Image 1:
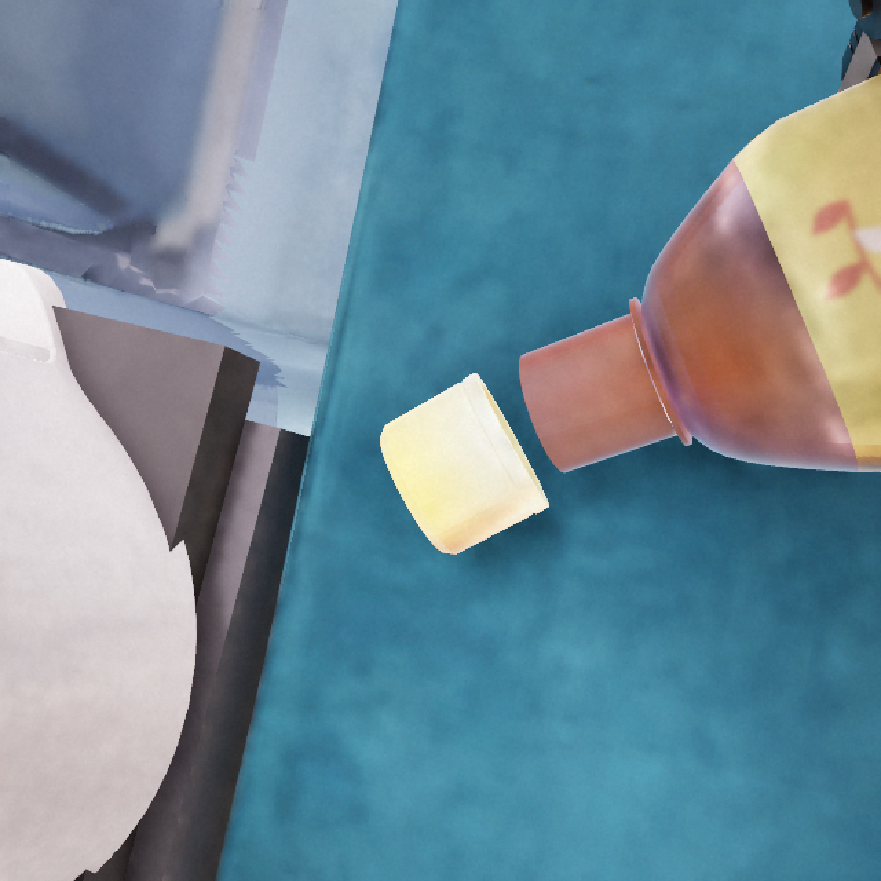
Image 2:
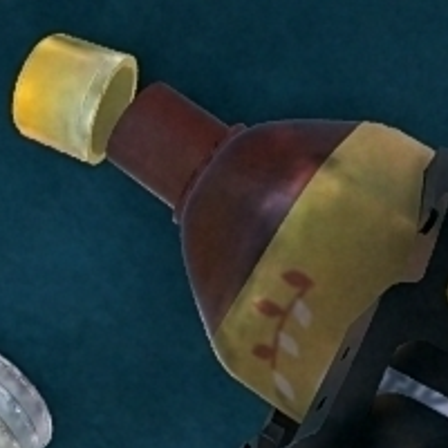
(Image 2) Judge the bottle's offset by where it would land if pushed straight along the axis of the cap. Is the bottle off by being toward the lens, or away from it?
Toward the lens, 3.5 mm.
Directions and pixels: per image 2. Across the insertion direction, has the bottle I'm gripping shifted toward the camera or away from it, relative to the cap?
It has shifted toward the camera.
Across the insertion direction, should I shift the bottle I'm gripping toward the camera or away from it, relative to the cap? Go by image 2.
I should shift it away from the camera.
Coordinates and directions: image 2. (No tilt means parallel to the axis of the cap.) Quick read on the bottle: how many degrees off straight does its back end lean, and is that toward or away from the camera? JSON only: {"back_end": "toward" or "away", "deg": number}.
{"back_end": "toward", "deg": 6}
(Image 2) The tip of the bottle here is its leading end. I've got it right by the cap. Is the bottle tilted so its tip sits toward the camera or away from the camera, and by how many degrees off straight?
Tip away from the camera, 6°
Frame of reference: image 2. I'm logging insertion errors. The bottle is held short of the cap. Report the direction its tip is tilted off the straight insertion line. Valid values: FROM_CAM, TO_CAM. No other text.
FROM_CAM
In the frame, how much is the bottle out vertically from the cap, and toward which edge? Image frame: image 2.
0.6 mm, toward the bottom edge
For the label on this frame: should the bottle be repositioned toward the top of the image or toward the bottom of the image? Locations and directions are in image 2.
Top
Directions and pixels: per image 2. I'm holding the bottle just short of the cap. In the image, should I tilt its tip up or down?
Down
